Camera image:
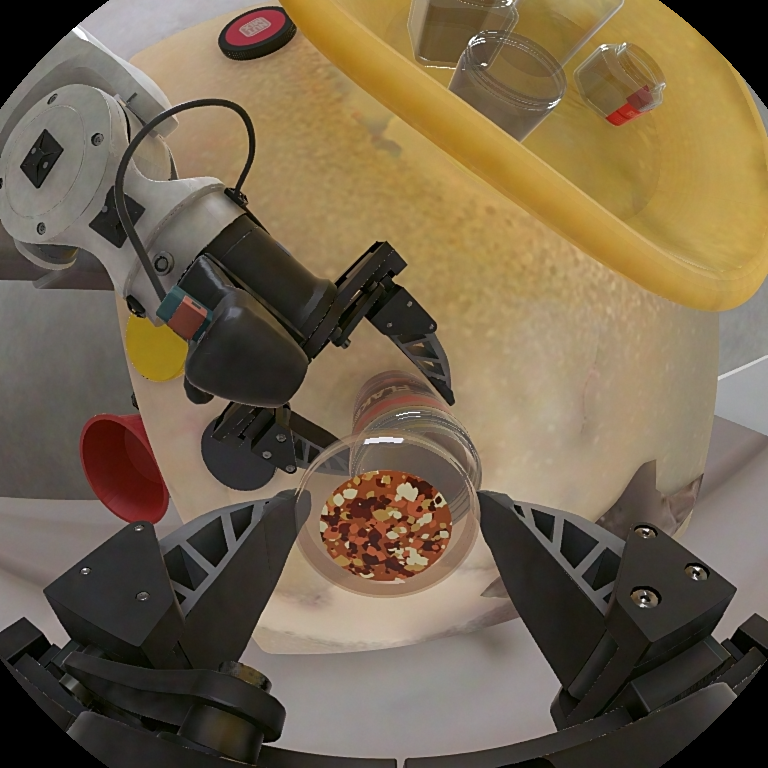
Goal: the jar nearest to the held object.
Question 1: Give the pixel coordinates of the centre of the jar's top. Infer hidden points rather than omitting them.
[420, 488]
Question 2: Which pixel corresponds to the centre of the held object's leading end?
[385, 514]
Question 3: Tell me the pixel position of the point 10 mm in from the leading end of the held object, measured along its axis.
[385, 528]
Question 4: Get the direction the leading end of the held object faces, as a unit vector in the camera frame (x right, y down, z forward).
[0.00, -0.09, 1.00]
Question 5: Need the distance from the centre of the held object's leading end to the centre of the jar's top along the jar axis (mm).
25
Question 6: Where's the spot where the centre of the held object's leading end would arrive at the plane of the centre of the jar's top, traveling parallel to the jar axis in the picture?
[381, 481]
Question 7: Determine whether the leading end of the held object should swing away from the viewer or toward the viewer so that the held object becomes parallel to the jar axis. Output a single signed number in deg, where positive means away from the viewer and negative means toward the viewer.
-7
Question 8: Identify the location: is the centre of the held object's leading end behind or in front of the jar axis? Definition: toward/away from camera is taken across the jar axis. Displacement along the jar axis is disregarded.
in front
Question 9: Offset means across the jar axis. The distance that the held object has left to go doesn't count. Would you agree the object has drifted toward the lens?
Yes
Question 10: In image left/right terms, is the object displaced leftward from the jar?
Yes
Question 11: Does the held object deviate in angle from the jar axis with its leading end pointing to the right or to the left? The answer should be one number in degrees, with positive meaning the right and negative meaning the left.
2
